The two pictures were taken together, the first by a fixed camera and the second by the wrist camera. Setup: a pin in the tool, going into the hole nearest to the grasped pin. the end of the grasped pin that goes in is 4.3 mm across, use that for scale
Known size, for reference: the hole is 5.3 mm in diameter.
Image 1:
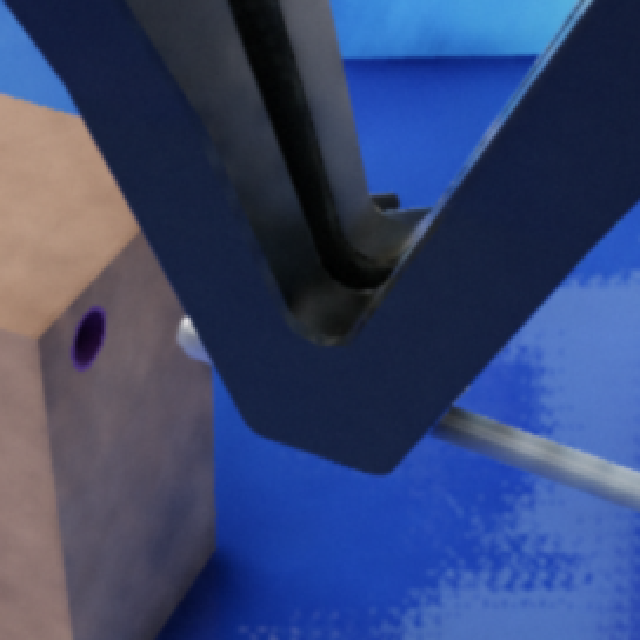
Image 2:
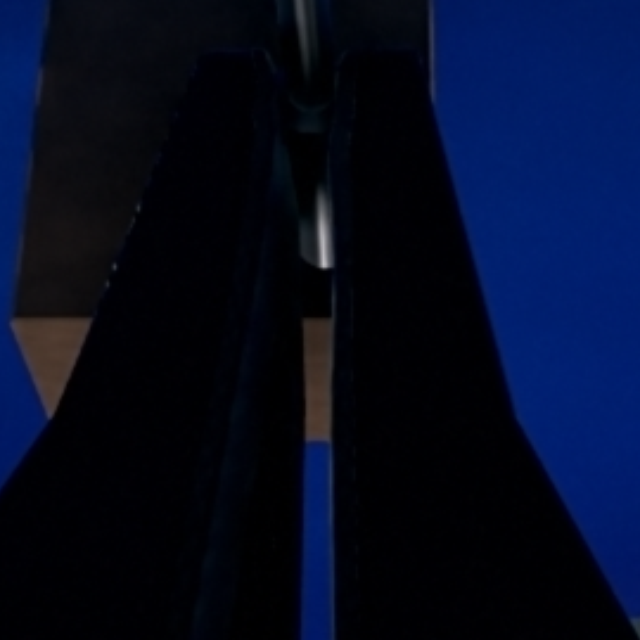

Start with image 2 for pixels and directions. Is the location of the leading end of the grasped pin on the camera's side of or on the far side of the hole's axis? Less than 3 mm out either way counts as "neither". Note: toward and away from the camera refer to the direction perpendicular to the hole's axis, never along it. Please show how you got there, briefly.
Image 2: leading end at [328, 252], hole at [330, 251]
Image 1: leading end at [182, 327], hole at [89, 338]
Let g be the gap along the axis, d the offset away from image 2's camera, and s the offset to the right in image 2
s ≈ -0.2 mm
In image 2 it looks -0.1 mm out along the axis: 0.46 g + 0.89 d = -0.1
In image 1 it looks 7.1 mm out along the axis: 0.91 g + 0.32 d - 0.26 s = 7.1
Solving: g = 9.5 mm, d = -5.0 mm
Answer: Camera's side
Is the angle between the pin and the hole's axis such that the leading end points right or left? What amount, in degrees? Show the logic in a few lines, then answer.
Leading end at [328, 252]
20 mm back along its center line: [311, 89]
If it were straight, that would be at [309, 106]
The difference has a component of 3.7 px right
At about 15.74 px/mm, that's 3.7 / 15.74 = 0.2 mm
Its rear end leans asin(0.2 / 20) = 1° that way, so its leading end points left
Answer: Left, 1°
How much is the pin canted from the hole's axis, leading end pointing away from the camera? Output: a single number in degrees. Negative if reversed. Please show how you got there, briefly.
Leading end at [328, 252]
20 mm back along its center line: [311, 89]
If it were straight, that would be at [309, 106]
The difference has a component of 16.5 px away from the camera
At about 13.51 px/mm, that's 16.5 / 13.51 = 1.2 mm
Its rear end leans asin(1.2 / 20) = 3° that way, so its leading end points towards the camera
Answer: -3
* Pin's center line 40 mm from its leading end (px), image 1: [618, 485]
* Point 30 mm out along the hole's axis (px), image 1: [403, 435]
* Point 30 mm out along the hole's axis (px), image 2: [303, 35]
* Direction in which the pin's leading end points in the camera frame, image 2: [0.10, 0.66, 0.75]
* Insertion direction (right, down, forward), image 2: [0.11, 0.61, 0.78]
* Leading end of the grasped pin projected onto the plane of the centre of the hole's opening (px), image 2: [335, 311]
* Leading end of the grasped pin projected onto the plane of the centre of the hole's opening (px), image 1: [82, 297]
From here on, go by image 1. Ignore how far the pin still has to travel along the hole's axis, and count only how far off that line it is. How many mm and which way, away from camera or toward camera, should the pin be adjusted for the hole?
3.7 mm away from the camera.
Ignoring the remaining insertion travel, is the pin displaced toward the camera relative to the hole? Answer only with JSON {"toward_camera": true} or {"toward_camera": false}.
{"toward_camera": true}
